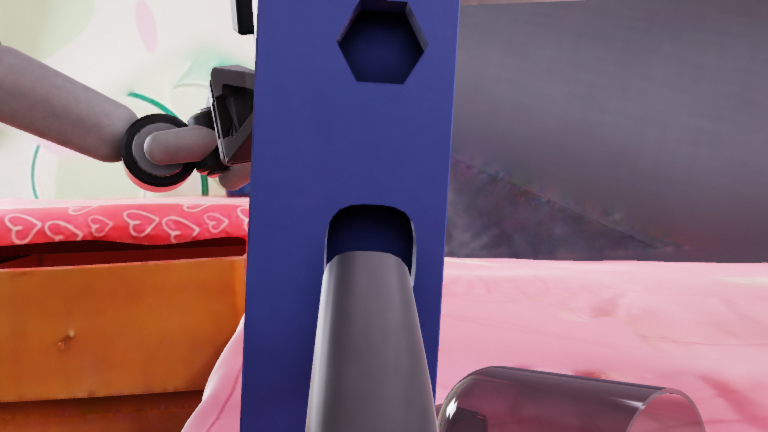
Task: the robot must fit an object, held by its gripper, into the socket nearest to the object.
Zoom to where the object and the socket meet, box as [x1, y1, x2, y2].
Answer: [190, 122, 500, 432]
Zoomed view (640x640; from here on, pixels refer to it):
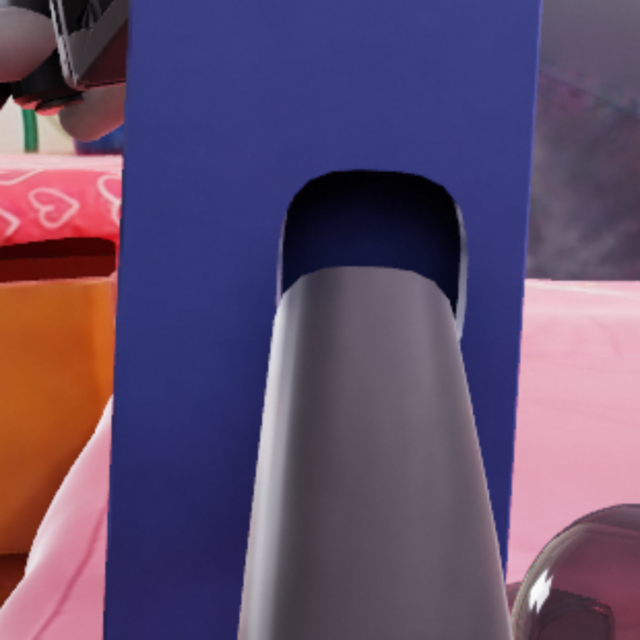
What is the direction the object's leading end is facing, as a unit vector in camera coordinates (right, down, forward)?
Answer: [-0.04, -0.30, 0.95]
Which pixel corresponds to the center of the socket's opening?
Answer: [372, 280]
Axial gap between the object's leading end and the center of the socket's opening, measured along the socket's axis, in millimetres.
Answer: Unclear when looking along the axis: about 7 to 25 mm. A side view would settle it.
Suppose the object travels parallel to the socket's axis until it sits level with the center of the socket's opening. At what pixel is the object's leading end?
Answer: [362, 346]
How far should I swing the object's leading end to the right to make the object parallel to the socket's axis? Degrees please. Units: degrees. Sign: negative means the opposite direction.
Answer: +1
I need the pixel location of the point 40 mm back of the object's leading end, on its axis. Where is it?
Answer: [369, 554]
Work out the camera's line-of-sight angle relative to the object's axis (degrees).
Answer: 24°
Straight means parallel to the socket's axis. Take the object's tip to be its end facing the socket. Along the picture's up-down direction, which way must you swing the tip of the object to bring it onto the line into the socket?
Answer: Downward
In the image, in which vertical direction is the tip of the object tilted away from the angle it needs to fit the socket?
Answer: Up
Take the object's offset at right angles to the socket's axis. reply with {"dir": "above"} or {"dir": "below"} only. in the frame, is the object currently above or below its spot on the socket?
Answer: {"dir": "below"}
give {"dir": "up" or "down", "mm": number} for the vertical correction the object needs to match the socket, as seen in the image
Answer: {"dir": "up", "mm": 8}
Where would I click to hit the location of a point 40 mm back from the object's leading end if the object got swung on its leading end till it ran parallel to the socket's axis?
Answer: [365, 454]
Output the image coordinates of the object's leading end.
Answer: [362, 365]
